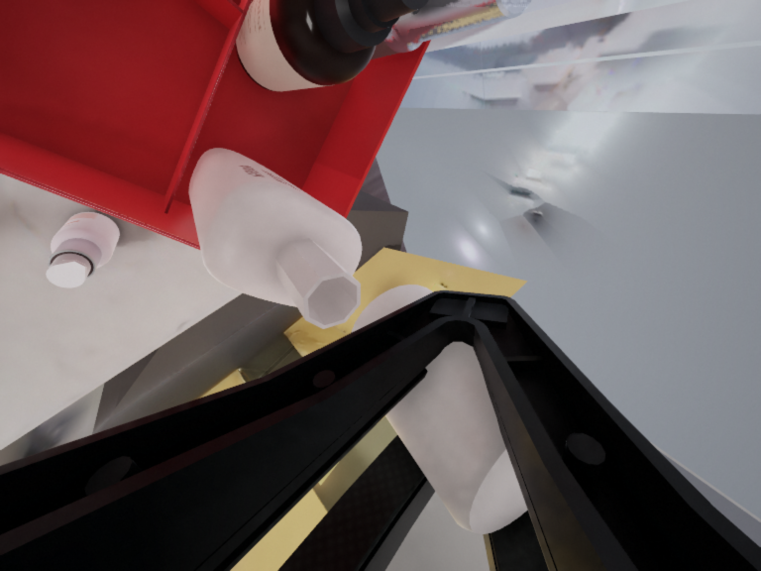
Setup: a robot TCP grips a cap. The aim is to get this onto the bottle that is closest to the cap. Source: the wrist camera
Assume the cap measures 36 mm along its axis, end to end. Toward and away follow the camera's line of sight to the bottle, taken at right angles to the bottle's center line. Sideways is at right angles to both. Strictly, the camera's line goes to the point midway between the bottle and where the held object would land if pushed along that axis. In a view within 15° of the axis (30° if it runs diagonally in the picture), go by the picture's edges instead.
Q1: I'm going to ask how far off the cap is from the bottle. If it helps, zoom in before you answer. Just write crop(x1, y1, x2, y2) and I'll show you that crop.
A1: crop(270, 180, 630, 540)
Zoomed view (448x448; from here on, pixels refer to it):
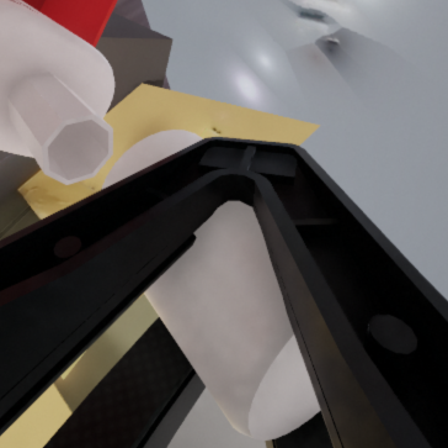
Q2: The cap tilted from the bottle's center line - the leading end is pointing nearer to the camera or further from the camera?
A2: further
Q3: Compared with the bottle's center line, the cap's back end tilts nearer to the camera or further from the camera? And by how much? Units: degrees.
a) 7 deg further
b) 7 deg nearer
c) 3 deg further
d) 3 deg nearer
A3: b
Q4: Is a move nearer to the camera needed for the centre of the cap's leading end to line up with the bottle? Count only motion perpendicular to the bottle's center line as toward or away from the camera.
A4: no
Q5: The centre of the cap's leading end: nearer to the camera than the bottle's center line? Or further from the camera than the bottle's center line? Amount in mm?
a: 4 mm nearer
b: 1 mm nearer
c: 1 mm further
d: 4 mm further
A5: a
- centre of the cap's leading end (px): [161, 193]
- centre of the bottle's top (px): [80, 150]
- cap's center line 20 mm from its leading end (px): [231, 262]
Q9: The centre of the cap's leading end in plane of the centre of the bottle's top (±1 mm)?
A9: no
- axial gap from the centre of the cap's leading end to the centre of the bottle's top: 31 mm
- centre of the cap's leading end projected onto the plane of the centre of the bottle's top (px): [92, 123]
